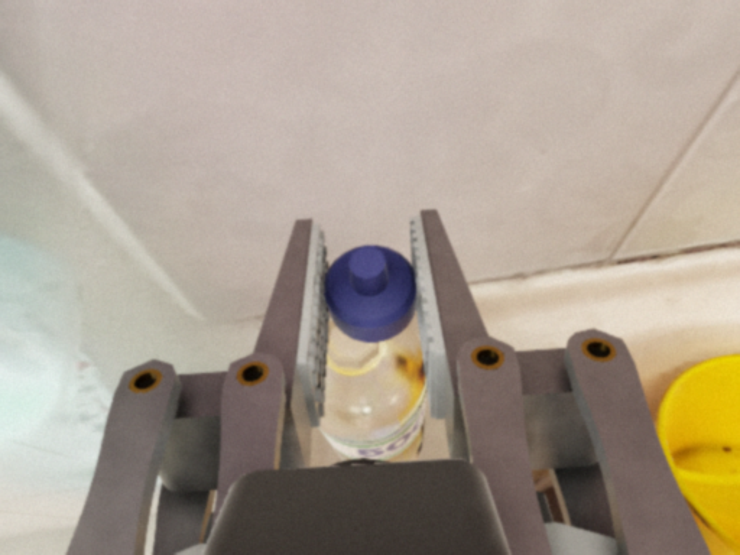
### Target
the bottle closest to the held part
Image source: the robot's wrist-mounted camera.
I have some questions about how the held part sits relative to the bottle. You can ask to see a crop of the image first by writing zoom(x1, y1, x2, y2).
zoom(280, 230, 450, 400)
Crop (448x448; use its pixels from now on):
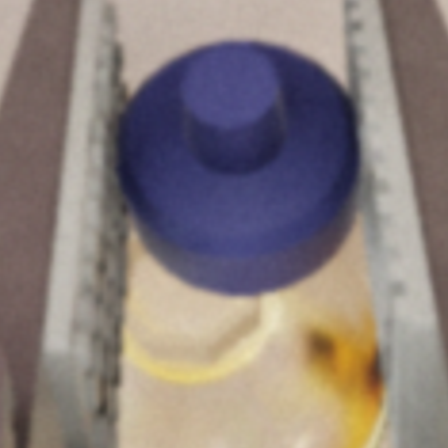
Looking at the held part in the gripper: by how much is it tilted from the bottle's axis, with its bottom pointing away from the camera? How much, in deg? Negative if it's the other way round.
-2
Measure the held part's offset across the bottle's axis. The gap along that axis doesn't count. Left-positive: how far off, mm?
-8.7 mm
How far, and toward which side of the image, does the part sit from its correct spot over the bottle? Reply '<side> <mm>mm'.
right 8.7mm
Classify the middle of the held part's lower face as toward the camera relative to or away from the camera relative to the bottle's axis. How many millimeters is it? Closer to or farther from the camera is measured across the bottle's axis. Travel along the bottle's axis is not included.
2.9 mm toward
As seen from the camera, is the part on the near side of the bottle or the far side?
near
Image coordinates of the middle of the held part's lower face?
(243, 187)
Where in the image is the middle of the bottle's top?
(185, 274)
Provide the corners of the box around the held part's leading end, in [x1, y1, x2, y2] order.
[127, 86, 361, 295]
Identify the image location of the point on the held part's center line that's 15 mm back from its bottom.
(234, 121)
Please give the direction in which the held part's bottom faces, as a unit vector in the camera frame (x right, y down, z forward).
[0.06, 0.47, 0.88]
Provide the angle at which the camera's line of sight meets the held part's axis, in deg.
26
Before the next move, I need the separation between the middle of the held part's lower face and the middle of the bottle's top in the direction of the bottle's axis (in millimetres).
28.8
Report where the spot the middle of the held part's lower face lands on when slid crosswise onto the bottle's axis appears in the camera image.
(158, 181)
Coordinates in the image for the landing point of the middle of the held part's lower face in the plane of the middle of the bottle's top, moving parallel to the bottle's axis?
(259, 280)
